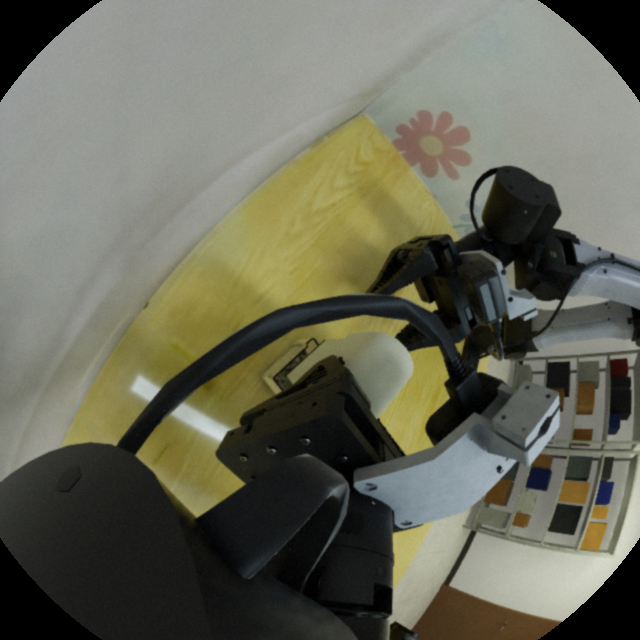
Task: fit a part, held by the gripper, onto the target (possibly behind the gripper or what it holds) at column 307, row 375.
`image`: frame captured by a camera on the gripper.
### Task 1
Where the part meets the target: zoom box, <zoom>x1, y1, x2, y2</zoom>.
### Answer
<zoom>250, 280, 440, 470</zoom>
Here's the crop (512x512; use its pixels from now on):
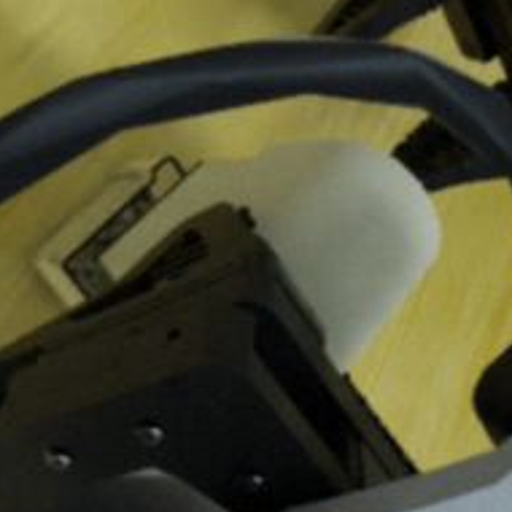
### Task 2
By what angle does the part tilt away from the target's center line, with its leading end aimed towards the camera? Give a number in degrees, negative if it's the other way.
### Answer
-2
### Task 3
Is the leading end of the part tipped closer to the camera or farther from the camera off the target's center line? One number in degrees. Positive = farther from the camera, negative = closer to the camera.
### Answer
2
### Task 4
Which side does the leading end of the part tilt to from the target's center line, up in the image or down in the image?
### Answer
Up
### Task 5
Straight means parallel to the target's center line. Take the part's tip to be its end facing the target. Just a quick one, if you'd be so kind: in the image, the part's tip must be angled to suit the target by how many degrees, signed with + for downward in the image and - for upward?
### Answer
+2°
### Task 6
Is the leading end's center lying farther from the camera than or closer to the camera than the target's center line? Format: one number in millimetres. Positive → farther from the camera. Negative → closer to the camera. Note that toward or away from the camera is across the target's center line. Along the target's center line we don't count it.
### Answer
4.5
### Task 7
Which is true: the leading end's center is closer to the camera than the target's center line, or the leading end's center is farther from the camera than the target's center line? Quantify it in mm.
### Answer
4.5 mm farther
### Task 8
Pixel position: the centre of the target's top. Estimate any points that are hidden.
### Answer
(154, 256)
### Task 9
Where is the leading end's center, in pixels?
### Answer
(191, 263)
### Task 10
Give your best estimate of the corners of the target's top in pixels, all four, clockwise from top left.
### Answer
(54, 259), (172, 151), (240, 253), (137, 362)
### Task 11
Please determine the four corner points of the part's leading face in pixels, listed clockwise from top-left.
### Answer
(95, 256), (202, 158), (274, 267), (180, 365)
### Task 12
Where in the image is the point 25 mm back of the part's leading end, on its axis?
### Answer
(236, 271)
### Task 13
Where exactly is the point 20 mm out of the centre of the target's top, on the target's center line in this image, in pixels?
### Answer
(187, 261)
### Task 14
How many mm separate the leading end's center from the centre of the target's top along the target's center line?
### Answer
15.8 mm
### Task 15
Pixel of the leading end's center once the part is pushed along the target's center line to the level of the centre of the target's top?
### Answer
(165, 259)
